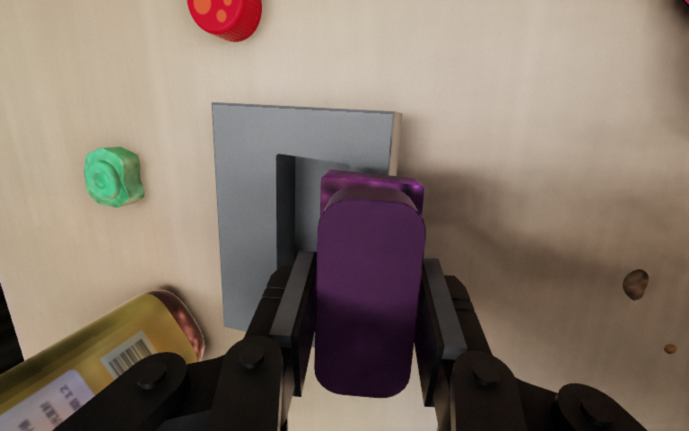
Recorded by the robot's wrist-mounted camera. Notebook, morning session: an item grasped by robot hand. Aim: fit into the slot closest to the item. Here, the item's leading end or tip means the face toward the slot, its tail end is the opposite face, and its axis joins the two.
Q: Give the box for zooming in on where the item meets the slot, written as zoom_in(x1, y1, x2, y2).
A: zoom_in(200, 20, 600, 420)
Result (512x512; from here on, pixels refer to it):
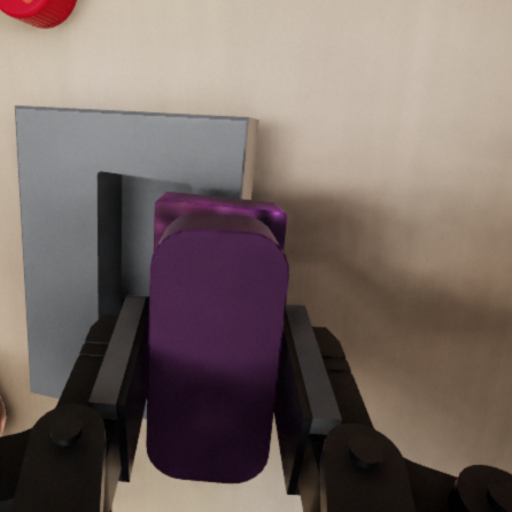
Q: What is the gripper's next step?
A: Tilt the item's tail end 11° to the left, pivoting on its leading end. Shift the item 28.4 mm to the left and 2.7 mm toward the top of the picture. Then slide it straight in.
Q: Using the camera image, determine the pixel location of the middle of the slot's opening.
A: (140, 272)
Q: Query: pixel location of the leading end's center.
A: (212, 305)
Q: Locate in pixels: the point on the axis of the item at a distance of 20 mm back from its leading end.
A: (212, 336)
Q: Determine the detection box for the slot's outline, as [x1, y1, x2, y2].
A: [97, 171, 192, 366]
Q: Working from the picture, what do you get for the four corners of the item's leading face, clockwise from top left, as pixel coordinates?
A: (162, 191), (279, 197), (257, 406), (156, 398)
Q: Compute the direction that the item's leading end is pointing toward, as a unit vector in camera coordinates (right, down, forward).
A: [0.07, -0.26, 0.96]
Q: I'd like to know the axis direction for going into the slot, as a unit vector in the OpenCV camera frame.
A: [0.26, -0.26, 0.93]
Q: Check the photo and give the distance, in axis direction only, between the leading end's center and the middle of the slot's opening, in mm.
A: 15.6 mm
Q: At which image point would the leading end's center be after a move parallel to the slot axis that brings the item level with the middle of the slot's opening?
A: (222, 287)
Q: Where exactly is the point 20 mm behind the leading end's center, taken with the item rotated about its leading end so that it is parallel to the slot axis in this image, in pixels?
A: (196, 336)
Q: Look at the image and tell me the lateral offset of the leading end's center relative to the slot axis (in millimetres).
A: 28.5 mm
